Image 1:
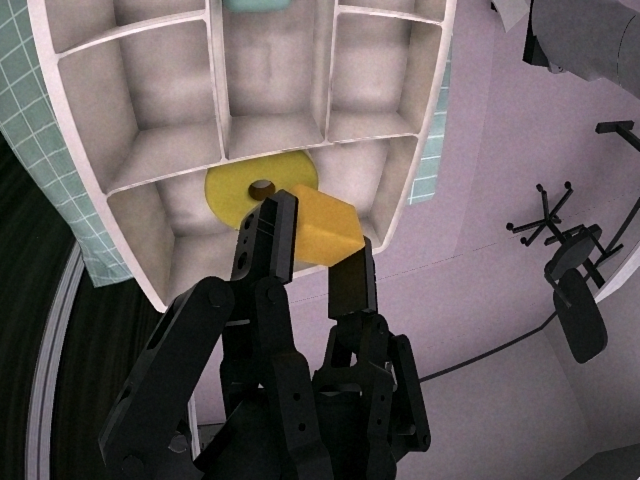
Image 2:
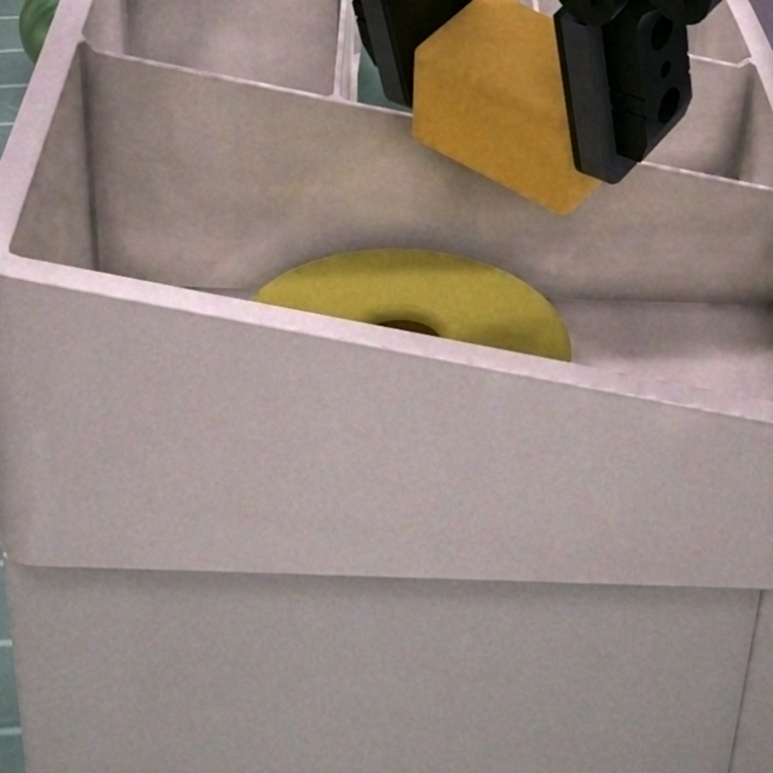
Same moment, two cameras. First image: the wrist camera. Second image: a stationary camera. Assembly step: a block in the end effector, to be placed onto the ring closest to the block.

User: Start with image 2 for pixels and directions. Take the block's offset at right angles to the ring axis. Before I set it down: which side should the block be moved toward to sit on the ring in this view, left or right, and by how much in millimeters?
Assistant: Left, 21 millimeters
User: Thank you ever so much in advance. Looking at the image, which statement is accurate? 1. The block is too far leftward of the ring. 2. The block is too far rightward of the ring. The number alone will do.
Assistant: 2
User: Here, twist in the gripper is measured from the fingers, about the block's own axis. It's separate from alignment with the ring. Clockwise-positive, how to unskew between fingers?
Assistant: +2°
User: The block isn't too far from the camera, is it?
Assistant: Yes, it is.
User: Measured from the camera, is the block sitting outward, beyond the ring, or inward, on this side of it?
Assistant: Outward
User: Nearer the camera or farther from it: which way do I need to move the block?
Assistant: Nearer the camera.
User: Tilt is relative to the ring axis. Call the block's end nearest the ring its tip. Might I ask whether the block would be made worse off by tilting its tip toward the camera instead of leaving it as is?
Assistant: No
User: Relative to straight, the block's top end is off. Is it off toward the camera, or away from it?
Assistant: toward
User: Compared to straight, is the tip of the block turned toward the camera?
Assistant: No
